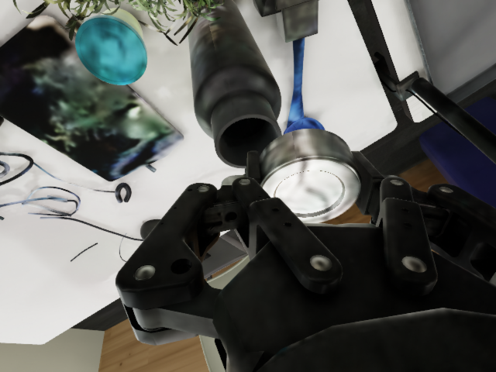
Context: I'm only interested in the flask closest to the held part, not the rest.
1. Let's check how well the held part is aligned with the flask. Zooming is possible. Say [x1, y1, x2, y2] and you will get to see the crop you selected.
[90, 0, 370, 280]
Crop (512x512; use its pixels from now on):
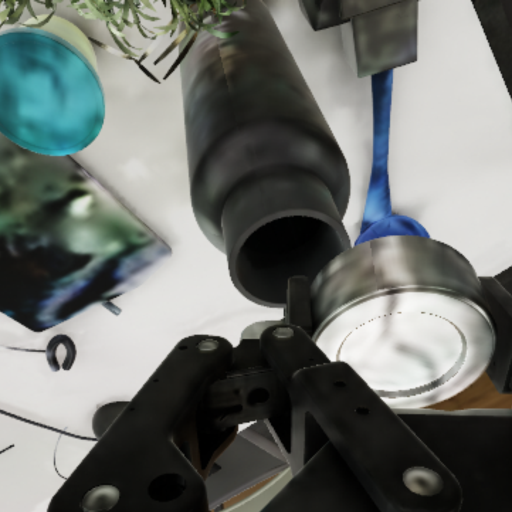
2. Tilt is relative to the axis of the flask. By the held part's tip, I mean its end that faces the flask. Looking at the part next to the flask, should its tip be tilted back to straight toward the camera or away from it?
Its tip should be tilted back toward the camera.
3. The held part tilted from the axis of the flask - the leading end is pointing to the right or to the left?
Right
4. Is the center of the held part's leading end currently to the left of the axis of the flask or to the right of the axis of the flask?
Right
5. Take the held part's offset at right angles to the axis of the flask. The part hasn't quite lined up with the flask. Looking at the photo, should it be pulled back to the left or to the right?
It should be pulled back to the left.
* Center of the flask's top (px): (291, 263)
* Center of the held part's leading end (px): (390, 305)
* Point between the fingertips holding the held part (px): (385, 298)
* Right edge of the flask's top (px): (350, 239)
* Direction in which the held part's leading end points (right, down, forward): [0.01, -0.73, 0.69]
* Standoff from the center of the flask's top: 36.6 mm
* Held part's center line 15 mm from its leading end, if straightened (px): (406, 338)
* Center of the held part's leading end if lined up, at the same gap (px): (311, 332)
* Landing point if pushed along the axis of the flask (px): (360, 239)
